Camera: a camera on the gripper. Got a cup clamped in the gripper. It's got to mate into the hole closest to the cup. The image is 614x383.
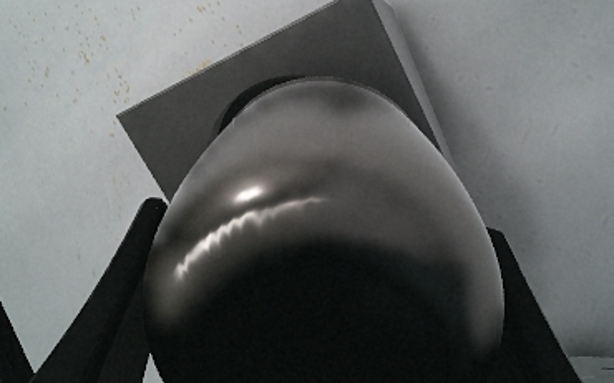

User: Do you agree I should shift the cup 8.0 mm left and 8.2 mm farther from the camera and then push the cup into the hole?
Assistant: No. Swing the cup's tail end 6 degrees left, pivoting on its leading end. Then make that move, and slide it straight in.
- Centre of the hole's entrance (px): (299, 171)
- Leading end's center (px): (321, 180)
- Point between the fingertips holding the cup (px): (321, 226)
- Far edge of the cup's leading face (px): (293, 266)
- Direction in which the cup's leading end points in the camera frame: [0.04, -0.30, 0.95]
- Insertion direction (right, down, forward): [0.14, -0.27, 0.95]
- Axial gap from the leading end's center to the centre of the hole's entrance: 19.4 mm
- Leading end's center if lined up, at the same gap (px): (291, 194)
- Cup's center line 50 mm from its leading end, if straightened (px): (298, 272)
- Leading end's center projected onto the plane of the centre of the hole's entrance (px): (326, 158)
